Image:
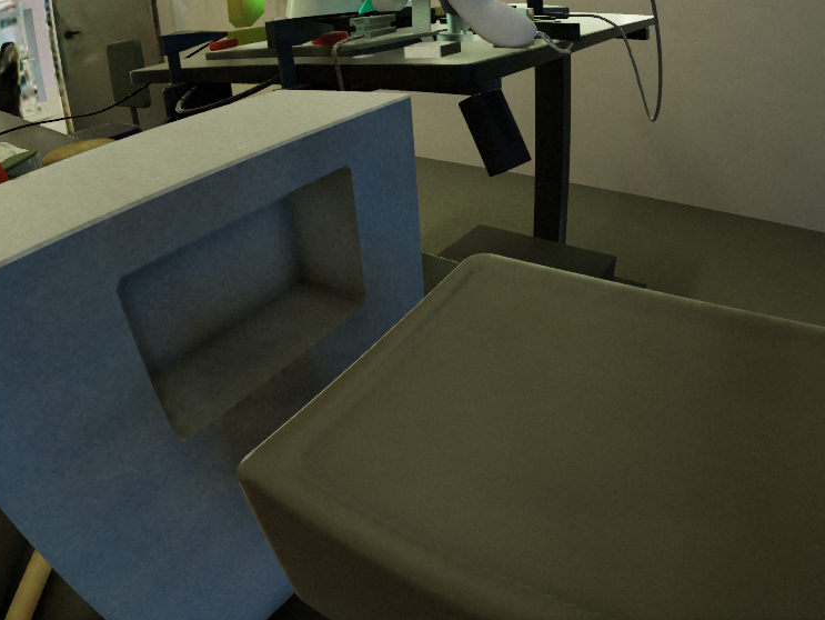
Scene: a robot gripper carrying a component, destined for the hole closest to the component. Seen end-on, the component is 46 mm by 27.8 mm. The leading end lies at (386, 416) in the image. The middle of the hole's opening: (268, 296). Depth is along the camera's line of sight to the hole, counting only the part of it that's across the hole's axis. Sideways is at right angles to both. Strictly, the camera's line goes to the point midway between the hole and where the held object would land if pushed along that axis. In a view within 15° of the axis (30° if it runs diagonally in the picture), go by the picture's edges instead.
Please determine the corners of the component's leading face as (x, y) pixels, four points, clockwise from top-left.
(223, 463), (471, 245), (470, 386), (289, 591)
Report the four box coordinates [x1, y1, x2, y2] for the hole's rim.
[113, 163, 366, 445]
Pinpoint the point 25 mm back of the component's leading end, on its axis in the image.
(572, 491)
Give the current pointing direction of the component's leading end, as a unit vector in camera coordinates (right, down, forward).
[-0.80, -0.16, 0.57]
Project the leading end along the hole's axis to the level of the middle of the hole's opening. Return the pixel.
(240, 345)
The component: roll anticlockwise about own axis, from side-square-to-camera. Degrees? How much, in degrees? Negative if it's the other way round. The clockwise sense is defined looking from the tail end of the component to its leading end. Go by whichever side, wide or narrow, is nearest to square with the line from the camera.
-35
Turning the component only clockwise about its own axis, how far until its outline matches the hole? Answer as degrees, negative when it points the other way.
1
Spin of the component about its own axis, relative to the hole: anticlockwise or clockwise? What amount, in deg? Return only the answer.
anticlockwise, 1°
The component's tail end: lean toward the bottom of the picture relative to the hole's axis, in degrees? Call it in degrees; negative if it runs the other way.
1
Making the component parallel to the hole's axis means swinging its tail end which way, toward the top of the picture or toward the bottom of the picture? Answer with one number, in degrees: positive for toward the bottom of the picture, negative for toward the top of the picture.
-1
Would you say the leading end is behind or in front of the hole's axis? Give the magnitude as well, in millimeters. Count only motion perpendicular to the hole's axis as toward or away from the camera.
in front, 1.2 mm
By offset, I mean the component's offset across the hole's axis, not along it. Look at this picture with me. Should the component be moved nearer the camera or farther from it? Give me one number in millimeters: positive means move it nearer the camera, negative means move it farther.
-1.2 mm
